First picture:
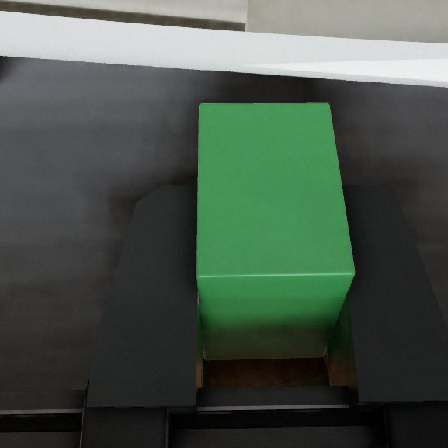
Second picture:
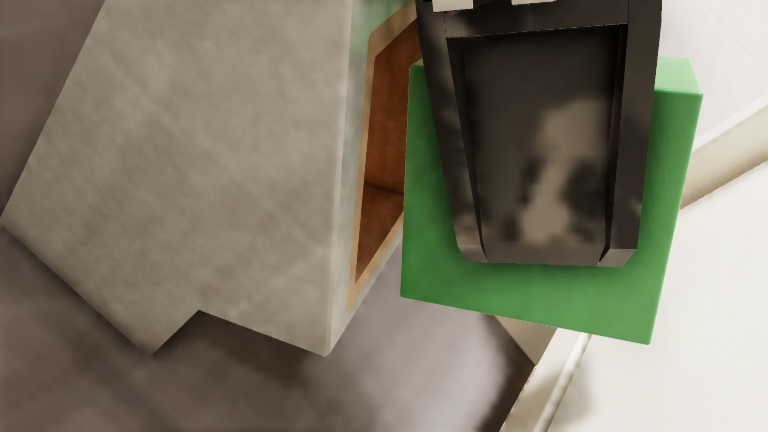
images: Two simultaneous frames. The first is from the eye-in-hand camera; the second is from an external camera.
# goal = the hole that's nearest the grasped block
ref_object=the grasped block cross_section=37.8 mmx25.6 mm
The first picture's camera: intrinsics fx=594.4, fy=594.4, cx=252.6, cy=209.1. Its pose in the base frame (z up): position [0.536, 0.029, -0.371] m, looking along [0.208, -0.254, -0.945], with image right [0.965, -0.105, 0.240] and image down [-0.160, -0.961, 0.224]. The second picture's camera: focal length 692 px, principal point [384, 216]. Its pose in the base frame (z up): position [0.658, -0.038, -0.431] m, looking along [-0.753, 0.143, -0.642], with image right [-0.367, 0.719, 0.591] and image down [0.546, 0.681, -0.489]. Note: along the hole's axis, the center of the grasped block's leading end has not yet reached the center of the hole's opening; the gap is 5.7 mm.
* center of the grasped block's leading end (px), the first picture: [259, 280]
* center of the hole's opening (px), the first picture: [257, 302]
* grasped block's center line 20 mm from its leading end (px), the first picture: [264, 235]
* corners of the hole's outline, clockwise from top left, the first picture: [181, 244], [292, 227], [346, 370], [213, 398]
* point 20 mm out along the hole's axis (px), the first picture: [263, 250]
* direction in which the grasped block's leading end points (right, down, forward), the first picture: [-0.04, 0.56, 0.83]
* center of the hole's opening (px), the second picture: [397, 141]
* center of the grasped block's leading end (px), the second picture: [426, 164]
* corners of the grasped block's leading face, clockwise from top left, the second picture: [408, 65], [451, 38], [439, 236], [399, 298]
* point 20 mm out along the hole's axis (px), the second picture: [512, 173]
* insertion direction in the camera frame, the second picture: [-0.93, -0.29, 0.24]
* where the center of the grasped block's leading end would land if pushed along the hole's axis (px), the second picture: [394, 155]
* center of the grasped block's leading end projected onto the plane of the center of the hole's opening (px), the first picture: [258, 294]
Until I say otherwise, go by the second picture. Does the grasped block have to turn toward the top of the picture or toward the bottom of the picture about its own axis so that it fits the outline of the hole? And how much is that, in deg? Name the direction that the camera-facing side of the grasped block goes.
11 degrees down
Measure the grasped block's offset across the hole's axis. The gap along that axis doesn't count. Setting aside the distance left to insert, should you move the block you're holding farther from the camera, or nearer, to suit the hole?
Nearer
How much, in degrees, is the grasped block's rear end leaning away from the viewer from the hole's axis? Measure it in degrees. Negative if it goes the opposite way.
-2
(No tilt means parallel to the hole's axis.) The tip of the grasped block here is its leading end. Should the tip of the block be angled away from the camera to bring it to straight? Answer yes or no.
no
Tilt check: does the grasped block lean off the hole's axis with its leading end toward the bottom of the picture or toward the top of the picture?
down
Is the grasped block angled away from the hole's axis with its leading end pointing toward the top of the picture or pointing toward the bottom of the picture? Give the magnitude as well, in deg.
8 degrees down
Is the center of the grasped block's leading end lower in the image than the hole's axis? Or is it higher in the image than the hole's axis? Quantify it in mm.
2.3 mm lower
